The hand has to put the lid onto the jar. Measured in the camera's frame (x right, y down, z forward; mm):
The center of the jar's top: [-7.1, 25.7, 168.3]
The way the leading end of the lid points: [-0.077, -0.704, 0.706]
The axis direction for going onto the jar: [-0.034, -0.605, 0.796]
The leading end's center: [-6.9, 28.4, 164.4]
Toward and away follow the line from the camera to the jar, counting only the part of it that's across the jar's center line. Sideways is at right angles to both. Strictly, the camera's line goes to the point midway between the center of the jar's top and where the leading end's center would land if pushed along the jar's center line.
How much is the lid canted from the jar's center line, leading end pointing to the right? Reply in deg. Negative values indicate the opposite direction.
-3
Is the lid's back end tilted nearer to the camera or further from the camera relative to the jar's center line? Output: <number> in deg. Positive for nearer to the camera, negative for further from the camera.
-8
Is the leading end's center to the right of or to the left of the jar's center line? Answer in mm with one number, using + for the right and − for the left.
0.1
